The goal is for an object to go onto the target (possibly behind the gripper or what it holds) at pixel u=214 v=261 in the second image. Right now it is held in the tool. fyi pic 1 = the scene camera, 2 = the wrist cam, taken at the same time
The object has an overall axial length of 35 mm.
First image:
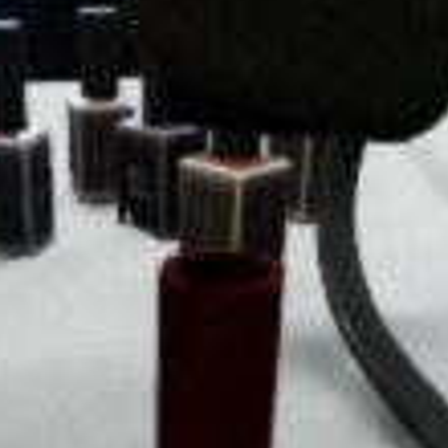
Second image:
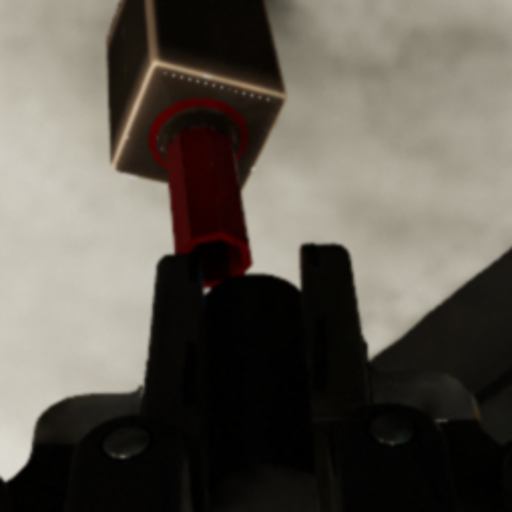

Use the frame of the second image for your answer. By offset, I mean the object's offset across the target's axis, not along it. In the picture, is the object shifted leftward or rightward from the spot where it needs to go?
It's shifted rightward.
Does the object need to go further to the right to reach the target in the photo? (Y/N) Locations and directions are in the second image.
N
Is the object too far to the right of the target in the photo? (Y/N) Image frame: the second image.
Y
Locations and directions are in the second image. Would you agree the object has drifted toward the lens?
Yes
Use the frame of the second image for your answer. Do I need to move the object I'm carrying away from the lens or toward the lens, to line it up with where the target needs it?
I need to move it away from the lens.
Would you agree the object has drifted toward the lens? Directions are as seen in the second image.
Yes
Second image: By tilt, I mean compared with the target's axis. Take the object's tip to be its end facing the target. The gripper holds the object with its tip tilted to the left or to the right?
The tip is tilted to the right.
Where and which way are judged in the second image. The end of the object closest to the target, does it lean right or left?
It leans right.
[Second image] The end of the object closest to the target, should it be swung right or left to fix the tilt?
It should be swung left.
